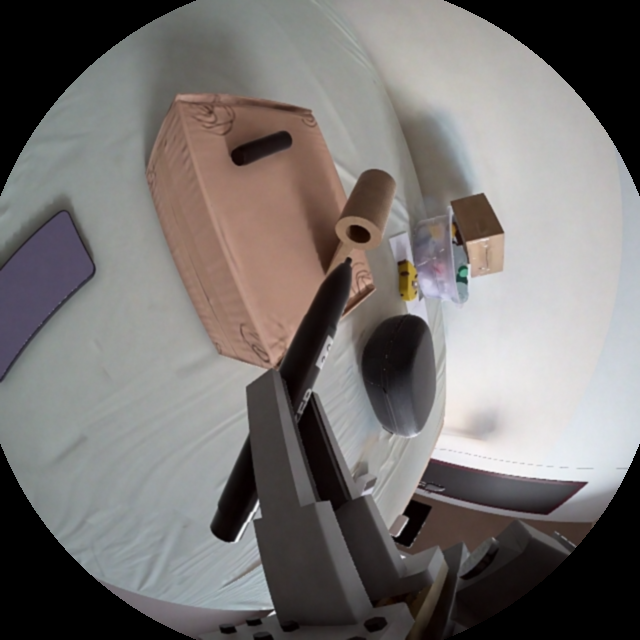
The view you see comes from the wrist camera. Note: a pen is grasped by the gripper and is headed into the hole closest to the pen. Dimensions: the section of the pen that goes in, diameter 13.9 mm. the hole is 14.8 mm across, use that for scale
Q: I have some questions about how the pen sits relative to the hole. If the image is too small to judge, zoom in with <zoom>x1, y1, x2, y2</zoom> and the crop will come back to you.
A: <zoom>240, 160, 460, 380</zoom>
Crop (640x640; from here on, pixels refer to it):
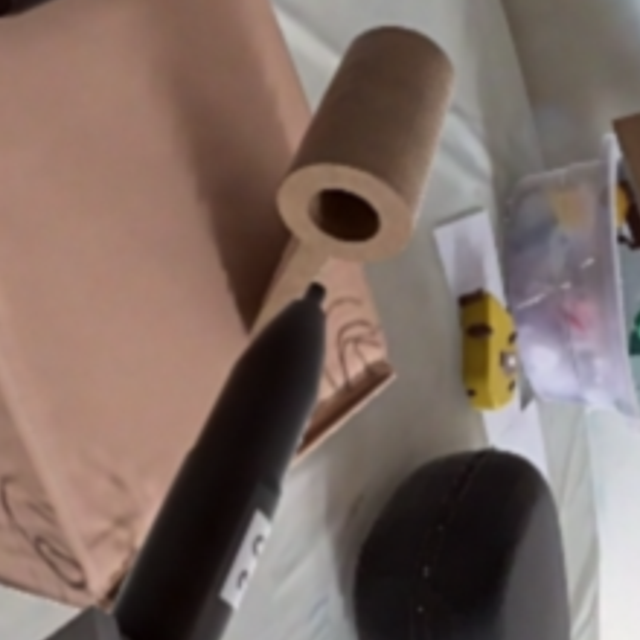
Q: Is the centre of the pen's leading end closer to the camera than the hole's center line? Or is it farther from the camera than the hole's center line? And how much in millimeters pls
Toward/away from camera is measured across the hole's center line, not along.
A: closer, 8 mm
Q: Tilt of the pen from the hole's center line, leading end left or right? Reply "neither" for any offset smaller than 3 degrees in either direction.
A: neither
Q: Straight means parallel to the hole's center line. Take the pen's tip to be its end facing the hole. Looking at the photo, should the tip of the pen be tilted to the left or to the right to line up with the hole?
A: To the left.
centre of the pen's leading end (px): (320, 283)
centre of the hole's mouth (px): (343, 216)
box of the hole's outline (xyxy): [306, 188, 380, 242]
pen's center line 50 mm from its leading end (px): (199, 552)
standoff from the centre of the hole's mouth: 23 mm
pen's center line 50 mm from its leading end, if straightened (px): (210, 561)
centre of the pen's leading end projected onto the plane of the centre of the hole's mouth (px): (355, 191)
